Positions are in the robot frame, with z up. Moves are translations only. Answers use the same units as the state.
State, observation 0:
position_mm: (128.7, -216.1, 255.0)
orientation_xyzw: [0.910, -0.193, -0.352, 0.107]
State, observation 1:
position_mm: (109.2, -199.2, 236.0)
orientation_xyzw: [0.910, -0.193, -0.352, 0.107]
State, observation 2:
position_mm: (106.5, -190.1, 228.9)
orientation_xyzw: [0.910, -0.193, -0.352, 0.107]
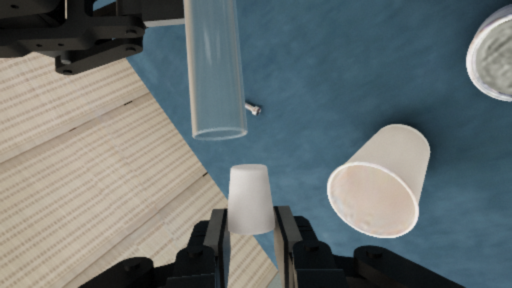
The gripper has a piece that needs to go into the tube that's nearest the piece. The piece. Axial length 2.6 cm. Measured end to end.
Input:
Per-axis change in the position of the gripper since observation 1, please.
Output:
(-2.7, 9.1, -7.1)

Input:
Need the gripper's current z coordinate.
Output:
228.9 mm
